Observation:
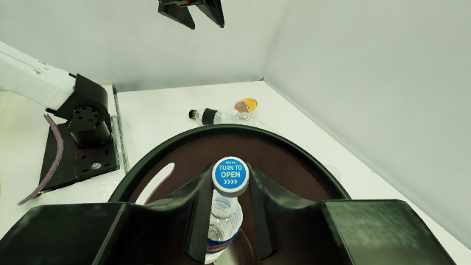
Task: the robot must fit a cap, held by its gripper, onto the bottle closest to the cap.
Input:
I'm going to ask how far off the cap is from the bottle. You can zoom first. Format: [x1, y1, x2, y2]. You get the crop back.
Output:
[180, 120, 280, 220]
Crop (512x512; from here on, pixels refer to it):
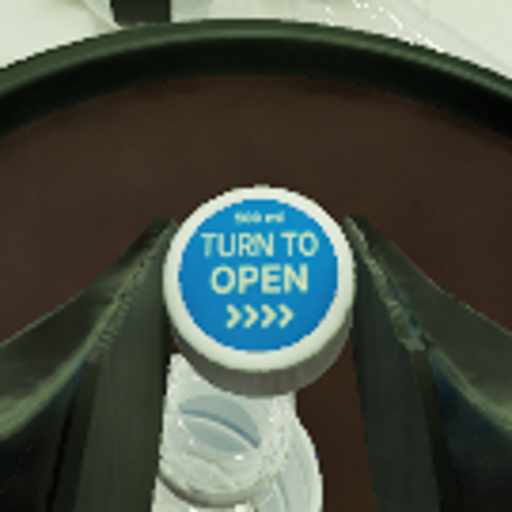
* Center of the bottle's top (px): [232, 394]
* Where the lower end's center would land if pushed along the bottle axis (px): [229, 386]
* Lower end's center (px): [261, 302]

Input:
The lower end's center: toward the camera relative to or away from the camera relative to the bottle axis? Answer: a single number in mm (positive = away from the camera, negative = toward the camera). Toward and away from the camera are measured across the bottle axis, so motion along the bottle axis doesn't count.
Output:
1.2

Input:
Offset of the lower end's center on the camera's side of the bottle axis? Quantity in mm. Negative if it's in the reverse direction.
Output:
-1.2
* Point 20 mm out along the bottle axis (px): [251, 346]
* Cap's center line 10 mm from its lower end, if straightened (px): [273, 271]

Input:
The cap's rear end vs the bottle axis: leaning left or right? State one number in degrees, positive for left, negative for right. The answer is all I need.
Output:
8
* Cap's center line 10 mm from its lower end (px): [259, 282]

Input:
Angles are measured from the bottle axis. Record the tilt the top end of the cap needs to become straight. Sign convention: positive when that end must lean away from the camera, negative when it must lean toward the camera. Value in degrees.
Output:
15°

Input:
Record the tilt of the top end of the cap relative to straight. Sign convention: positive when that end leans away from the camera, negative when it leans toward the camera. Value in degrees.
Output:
-15°
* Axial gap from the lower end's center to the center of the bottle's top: 32.7 mm
